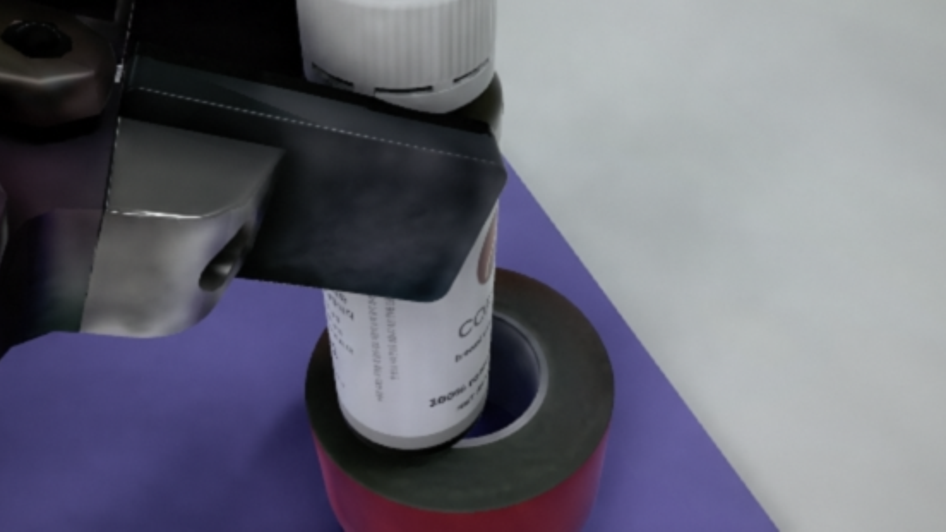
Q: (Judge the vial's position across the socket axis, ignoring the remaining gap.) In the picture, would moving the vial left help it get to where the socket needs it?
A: No
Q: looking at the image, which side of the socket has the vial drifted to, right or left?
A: left
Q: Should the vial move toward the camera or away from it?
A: away
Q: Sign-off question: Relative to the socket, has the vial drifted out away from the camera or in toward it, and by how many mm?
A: In toward the camera, 5.5 mm
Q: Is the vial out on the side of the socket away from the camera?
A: No
